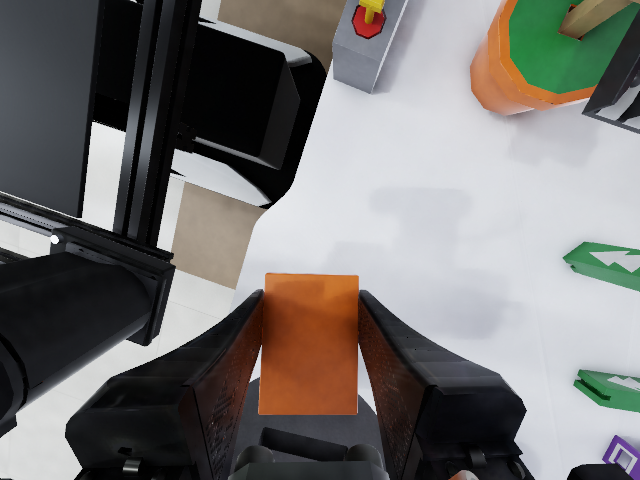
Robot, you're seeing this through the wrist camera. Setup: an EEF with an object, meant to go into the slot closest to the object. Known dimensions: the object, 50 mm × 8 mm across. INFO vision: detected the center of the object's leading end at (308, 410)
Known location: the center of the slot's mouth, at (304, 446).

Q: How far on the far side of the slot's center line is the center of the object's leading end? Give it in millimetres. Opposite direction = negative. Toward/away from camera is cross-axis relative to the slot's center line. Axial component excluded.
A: -7
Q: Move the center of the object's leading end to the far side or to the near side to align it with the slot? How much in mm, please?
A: far side, 7 mm
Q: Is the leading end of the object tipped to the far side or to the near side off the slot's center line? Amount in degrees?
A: near side, 15°
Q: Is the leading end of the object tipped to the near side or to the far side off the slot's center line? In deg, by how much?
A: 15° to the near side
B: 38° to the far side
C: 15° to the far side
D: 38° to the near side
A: A
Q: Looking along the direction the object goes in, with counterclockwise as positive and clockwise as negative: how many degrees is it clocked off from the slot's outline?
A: 5°
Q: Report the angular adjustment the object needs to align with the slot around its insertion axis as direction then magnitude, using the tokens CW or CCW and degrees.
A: CW 5
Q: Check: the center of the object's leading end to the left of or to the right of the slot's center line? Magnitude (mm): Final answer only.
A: left, 2 mm
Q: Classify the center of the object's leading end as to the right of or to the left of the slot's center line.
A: left
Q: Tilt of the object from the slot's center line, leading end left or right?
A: right
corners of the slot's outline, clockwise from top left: (263, 426), (348, 446), (349, 468), (257, 446)
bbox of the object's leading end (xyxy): [257, 404, 357, 416]
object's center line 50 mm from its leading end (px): (311, 311)
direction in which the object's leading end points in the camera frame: [-0.03, 1.00, -0.09]
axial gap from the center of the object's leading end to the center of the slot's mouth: 34 mm
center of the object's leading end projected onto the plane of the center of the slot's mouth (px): (297, 460)
